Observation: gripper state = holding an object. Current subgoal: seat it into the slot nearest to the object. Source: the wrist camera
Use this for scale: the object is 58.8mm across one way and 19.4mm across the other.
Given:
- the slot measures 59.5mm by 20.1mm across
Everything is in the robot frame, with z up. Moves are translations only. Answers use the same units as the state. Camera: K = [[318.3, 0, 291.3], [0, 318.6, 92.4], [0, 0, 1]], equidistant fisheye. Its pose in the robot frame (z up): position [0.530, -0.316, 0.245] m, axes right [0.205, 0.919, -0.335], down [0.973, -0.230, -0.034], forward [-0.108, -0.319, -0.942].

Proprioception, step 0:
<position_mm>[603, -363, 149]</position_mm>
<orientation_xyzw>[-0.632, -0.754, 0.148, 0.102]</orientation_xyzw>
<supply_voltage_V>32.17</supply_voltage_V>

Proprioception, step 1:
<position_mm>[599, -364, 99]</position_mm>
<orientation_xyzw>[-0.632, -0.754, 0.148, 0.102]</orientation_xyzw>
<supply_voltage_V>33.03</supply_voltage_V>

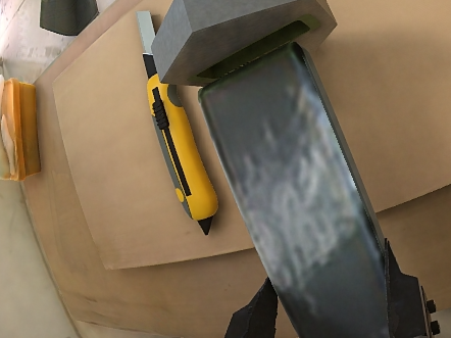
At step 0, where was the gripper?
[603, -363, 149]
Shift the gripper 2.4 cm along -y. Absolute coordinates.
[599, -388, 99]
